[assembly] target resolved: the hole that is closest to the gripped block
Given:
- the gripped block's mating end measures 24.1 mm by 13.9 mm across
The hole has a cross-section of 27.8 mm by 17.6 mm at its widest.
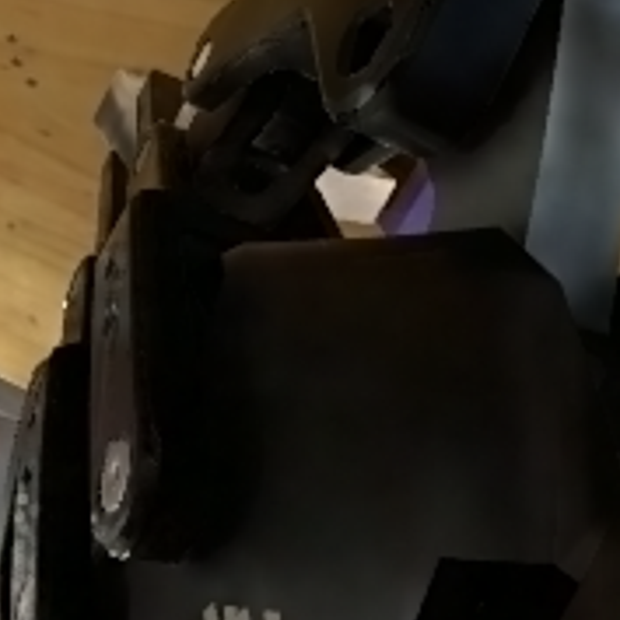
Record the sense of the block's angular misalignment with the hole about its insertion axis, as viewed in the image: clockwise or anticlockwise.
anticlockwise

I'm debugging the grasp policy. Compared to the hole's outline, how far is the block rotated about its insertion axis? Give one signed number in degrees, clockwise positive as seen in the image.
-7°

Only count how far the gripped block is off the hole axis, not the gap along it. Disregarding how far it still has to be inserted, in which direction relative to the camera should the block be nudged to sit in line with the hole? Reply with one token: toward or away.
away

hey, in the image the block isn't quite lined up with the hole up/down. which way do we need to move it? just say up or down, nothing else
up

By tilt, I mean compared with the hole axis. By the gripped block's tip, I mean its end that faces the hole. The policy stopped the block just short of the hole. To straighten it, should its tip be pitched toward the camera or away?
Its tip should be pitched toward the camera.

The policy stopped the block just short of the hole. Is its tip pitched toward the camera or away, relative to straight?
Its tip is pitched away from the camera.

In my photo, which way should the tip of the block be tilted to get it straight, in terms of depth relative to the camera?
Toward the camera
